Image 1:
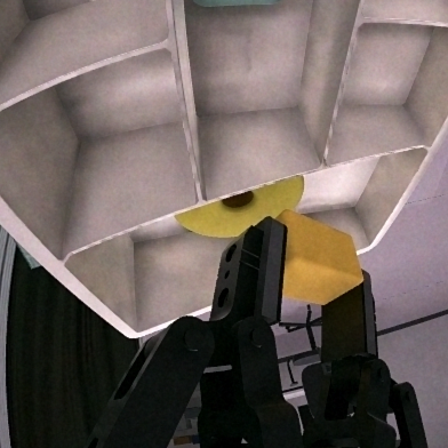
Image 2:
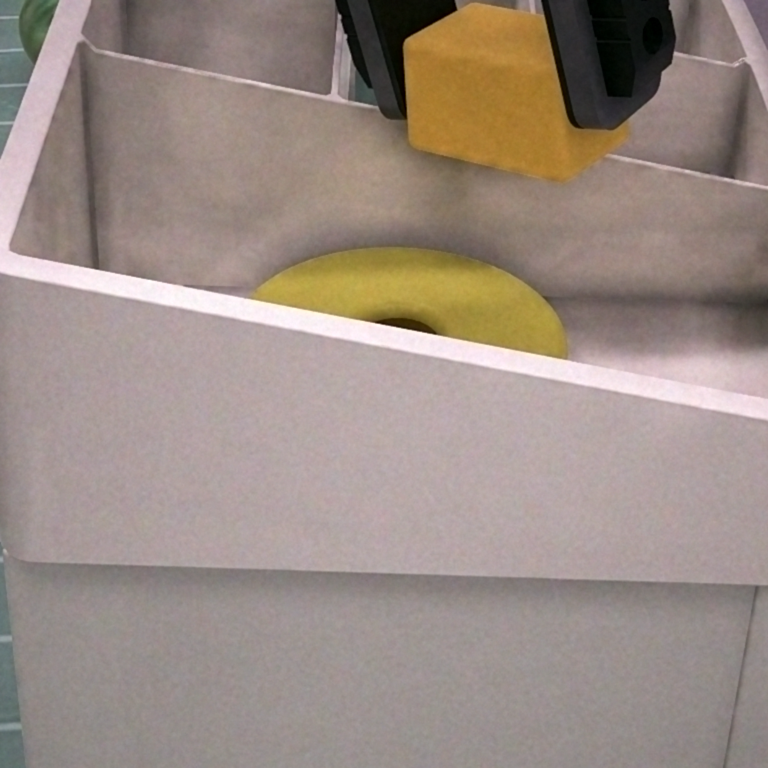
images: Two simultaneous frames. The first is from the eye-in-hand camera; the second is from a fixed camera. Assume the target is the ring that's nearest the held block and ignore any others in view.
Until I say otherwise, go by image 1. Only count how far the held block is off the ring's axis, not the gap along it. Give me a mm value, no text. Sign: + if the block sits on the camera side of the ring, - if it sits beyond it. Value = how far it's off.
11.1

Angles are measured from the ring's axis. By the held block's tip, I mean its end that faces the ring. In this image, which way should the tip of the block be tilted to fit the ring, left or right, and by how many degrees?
Left, 4.5 degrees

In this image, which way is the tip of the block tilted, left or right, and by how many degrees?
Right, 4.5 degrees

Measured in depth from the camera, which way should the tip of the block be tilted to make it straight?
Toward the camera

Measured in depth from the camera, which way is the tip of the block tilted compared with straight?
Away from the camera

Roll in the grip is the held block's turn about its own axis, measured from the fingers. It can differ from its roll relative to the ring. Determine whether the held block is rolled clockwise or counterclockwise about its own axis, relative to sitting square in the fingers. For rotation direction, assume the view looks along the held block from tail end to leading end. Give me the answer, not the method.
Counterclockwise

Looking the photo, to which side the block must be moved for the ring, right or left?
Left

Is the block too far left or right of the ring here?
right
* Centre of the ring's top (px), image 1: (238, 202)
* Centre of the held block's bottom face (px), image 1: (302, 237)
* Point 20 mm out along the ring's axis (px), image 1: (245, 237)
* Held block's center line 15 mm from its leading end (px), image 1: (308, 269)
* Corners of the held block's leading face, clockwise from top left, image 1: (248, 240), (285, 205), (352, 234), (314, 261)
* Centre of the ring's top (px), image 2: (399, 328)
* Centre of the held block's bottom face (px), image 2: (518, 145)
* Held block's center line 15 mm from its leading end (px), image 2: (516, 71)
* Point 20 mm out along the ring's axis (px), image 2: (403, 239)
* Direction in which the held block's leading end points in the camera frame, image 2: [0.06, 0.86, 0.51]
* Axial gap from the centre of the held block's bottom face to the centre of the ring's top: 32.9 mm
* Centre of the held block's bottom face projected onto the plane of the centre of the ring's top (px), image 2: (507, 292)
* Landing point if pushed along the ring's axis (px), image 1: (284, 175)
